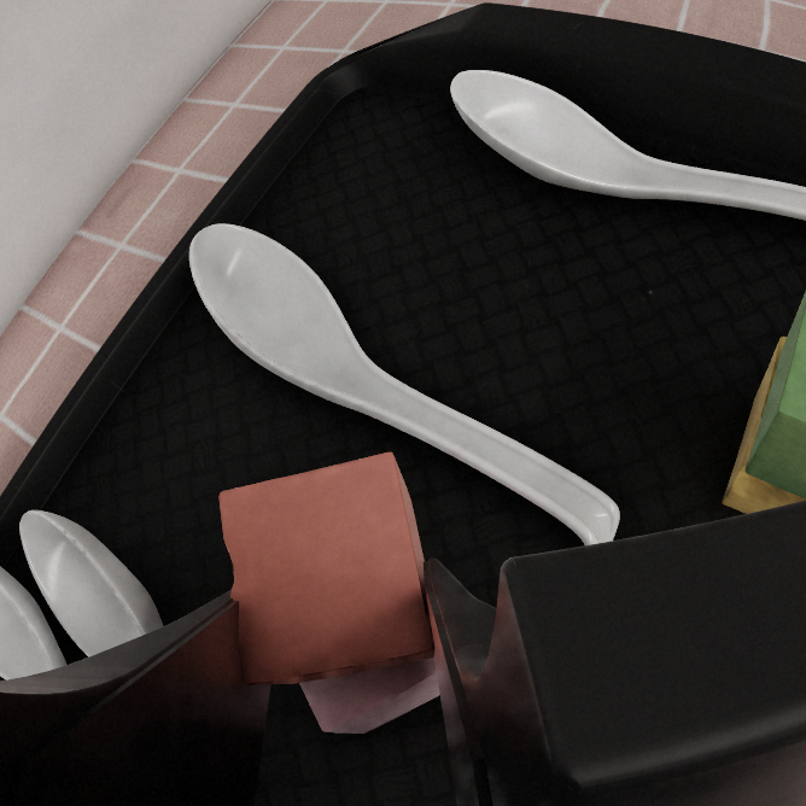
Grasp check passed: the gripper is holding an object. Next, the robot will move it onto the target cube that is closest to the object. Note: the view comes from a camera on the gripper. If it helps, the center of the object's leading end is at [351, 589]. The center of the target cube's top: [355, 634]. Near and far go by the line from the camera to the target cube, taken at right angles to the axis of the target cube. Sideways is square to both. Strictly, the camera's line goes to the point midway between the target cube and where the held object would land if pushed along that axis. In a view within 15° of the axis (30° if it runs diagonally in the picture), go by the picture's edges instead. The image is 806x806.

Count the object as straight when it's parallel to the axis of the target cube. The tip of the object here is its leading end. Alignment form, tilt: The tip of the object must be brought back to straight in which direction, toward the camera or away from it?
The tip must be brought back 8° toward the camera.
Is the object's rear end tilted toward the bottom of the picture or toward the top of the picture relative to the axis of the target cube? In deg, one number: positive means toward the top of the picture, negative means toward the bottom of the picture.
-1
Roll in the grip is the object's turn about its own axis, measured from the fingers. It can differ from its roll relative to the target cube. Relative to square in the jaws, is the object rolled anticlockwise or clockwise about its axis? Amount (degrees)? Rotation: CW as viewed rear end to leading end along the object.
Anticlockwise, 6°
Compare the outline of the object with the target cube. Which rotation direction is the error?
Clockwise
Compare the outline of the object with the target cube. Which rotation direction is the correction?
Counterclockwise
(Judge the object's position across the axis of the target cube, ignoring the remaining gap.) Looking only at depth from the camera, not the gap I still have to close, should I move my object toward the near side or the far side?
Toward the near side.
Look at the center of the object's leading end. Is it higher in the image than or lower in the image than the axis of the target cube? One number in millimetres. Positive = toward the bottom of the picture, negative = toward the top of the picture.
-8
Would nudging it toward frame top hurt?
Yes
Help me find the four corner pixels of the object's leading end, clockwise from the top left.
[266, 526], [410, 493], [444, 655], [290, 684]
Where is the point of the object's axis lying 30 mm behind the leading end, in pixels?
[319, 569]
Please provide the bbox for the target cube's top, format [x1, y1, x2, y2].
[262, 534, 458, 735]
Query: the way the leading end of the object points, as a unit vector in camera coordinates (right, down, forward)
[0.24, 0.41, 0.88]
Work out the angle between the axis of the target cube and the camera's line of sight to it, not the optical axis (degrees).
19°
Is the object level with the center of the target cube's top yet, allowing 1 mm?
No
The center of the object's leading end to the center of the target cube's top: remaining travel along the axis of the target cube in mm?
7 mm
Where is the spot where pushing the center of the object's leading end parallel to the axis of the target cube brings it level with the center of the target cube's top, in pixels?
[360, 595]
